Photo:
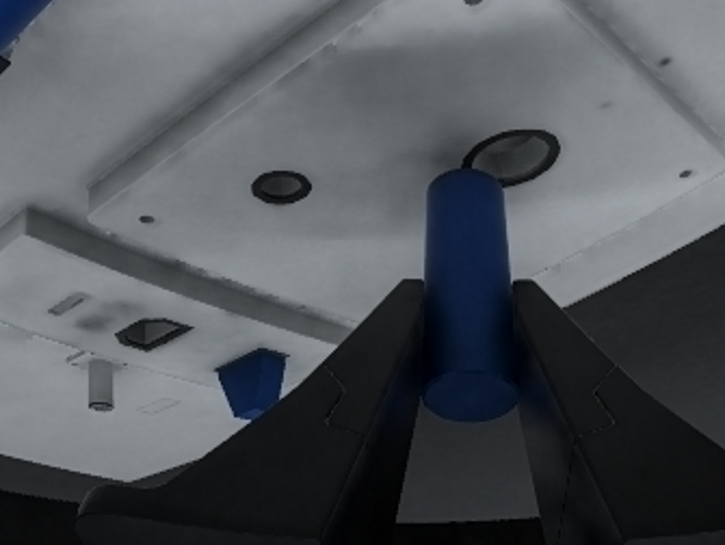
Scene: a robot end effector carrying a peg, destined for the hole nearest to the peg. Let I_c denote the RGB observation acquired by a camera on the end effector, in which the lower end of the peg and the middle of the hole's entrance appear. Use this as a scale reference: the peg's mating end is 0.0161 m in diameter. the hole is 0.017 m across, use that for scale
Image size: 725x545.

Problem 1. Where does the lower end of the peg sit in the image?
(465, 195)
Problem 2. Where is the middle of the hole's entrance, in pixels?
(511, 159)
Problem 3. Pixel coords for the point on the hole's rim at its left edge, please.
(472, 169)
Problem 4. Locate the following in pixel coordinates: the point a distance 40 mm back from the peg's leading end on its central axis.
(468, 351)
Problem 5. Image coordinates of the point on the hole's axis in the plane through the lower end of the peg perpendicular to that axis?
(520, 191)
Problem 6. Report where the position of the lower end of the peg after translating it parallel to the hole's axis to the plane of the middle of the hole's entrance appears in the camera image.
(457, 162)
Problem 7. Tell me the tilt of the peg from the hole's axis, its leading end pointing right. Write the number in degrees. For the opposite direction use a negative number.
7.6
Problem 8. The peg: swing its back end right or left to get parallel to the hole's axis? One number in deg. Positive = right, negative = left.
7.6
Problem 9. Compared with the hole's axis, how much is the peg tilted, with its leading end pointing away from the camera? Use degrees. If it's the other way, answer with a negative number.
17.1
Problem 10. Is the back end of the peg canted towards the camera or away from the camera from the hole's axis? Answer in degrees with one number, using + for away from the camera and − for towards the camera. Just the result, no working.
-17.1
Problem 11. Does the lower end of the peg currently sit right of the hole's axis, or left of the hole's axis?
left
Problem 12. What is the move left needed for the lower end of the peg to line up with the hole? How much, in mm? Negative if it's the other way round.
-11.3
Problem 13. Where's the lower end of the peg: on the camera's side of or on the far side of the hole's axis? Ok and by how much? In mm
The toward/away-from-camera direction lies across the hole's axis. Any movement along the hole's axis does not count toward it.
camera's side, 4.3 mm
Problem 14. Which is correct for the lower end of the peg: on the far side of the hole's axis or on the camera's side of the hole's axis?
camera's side
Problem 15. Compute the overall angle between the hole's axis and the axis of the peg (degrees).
18.6°
